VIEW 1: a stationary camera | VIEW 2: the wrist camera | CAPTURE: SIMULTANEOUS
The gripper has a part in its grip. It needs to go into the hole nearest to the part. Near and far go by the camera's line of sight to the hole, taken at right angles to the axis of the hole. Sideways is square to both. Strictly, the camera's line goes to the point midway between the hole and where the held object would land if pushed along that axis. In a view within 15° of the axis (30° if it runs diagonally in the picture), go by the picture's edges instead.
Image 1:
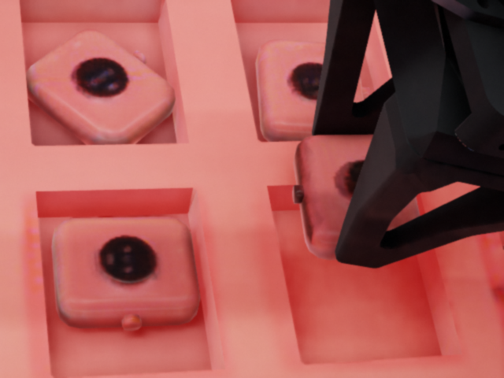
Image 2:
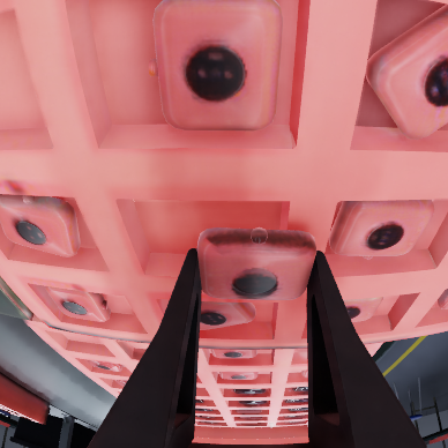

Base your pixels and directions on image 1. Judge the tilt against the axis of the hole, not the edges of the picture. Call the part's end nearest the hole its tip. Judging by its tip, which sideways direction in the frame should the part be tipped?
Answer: Left
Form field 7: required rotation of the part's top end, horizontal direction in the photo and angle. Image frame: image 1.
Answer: Right, 3°
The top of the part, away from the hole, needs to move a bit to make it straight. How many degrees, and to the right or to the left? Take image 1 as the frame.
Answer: 3° to the right
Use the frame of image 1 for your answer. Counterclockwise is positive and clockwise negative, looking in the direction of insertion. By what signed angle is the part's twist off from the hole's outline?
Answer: -3°
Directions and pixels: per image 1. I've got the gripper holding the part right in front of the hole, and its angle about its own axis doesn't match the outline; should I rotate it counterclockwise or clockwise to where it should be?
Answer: Rotate it 3° counterclockwise.
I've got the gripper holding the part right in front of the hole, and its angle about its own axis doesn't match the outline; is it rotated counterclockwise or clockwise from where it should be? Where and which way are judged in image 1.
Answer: It's rotated 3° clockwise from where it should be.
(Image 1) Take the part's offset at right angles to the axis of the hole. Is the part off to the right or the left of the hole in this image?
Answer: The left
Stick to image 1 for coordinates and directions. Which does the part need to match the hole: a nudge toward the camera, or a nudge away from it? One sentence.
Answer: It needs a nudge toward the camera.
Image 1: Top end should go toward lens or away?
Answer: away
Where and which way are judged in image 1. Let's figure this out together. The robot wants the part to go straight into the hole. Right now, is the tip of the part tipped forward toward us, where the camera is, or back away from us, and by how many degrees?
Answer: Back away from us, 2 degrees.
